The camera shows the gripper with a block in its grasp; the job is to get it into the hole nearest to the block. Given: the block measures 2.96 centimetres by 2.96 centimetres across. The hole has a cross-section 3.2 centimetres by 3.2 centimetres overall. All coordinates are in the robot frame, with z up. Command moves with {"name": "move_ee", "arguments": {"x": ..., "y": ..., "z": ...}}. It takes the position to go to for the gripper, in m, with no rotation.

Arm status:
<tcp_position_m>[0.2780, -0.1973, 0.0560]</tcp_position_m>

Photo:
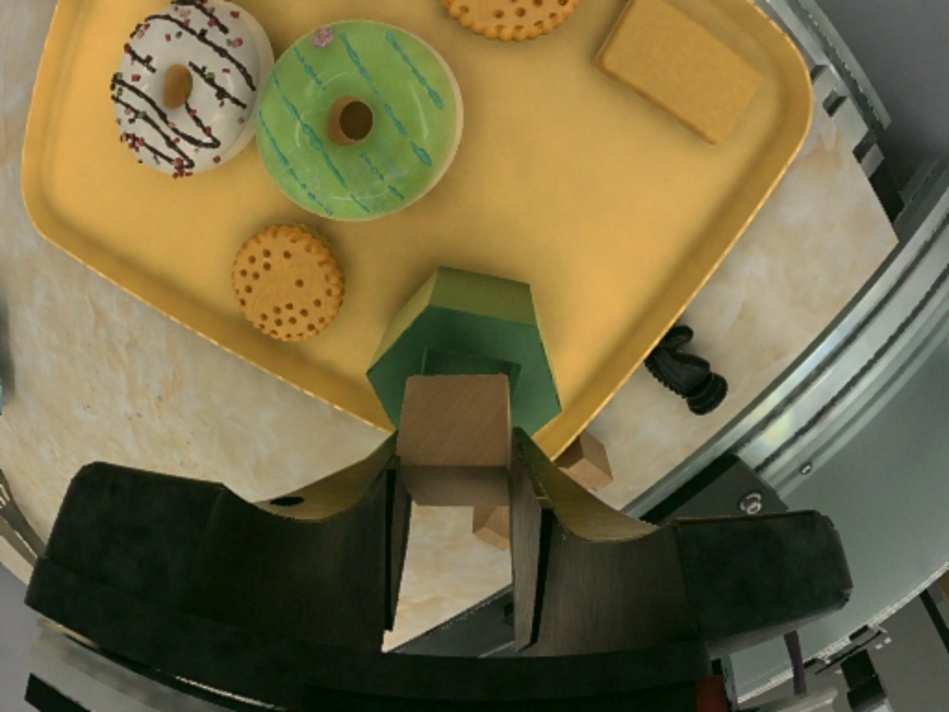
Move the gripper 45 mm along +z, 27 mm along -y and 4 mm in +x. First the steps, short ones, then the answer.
Now at [0.2780, -0.1973, 0.0560]
Move by [0.0040, -0.0270, 0.0450]
x: 0.2780 + 0.0040 = 0.2820
y: -0.1973 - 0.0270 = -0.2243
z: 0.0560 + 0.0450 = 0.1010
Final answer: {"name": "move_ee", "arguments": {"x": 0.2820, "y": -0.2243, "z": 0.1010}}

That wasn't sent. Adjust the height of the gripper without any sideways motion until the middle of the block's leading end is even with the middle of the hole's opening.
{"name": "move_ee", "arguments": {"x": 0.2780, "y": -0.1973, "z": 0.0453}}
